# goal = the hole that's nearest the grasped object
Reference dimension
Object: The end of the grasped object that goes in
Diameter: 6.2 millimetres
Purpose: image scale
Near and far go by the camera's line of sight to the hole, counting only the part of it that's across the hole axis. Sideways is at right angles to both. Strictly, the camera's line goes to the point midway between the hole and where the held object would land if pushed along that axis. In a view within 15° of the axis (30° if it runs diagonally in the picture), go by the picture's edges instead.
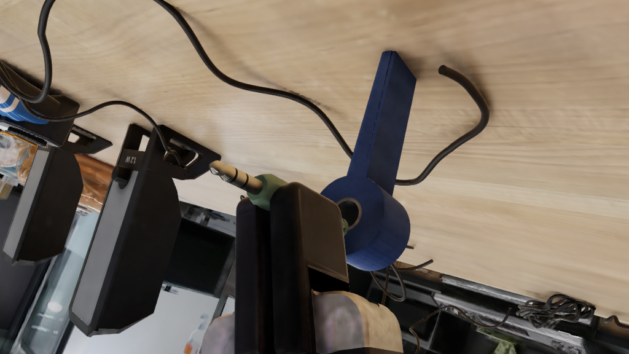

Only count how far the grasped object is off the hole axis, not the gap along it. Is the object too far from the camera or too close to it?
Too close to the camera, by 3.0 mm.

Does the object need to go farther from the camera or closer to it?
Farther from the camera, by 3.0 mm.

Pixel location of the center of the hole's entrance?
[345, 214]

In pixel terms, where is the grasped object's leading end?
[339, 228]

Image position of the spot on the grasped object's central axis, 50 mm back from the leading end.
[214, 166]

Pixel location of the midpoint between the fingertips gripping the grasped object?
[288, 199]

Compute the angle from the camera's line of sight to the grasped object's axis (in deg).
35 degrees

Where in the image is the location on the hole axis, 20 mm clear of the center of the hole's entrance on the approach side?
[308, 190]

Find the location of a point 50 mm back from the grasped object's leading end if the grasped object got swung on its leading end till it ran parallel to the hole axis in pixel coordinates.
[220, 157]

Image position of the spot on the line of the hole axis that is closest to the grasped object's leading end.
[340, 210]

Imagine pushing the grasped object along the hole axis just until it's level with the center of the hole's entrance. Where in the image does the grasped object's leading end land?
[345, 231]
